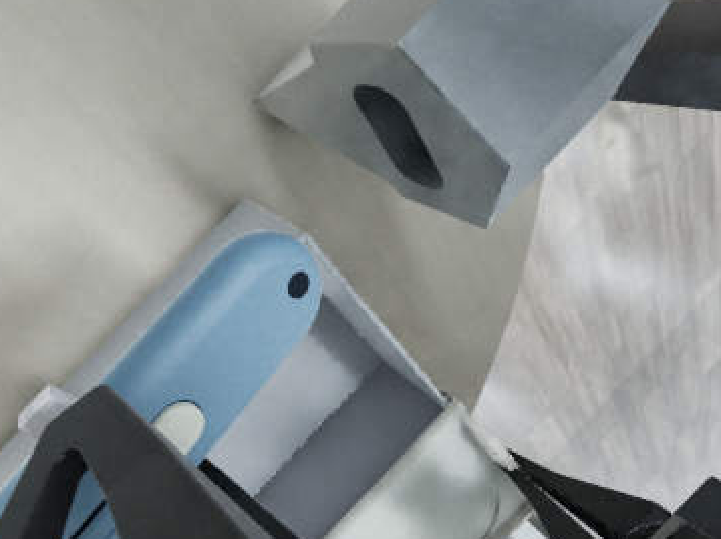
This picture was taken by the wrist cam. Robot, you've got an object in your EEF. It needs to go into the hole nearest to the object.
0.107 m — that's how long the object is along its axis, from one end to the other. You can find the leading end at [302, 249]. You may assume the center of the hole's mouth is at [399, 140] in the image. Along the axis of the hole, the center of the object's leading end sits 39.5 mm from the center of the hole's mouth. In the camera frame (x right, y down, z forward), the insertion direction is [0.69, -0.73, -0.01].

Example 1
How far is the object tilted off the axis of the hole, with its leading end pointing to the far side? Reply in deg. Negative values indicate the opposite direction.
13

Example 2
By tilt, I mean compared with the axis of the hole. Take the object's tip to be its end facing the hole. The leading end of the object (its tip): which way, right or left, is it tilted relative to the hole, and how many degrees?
Left, 2°

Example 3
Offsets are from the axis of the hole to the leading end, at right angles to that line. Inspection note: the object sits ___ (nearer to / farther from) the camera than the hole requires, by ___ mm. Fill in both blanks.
Nearer to, 11.8 mm

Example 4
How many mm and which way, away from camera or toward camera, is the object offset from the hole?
11.8 mm toward the camera.

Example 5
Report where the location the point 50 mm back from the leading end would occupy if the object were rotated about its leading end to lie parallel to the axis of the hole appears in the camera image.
[159, 400]

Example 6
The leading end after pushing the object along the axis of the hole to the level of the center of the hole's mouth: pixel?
[416, 128]
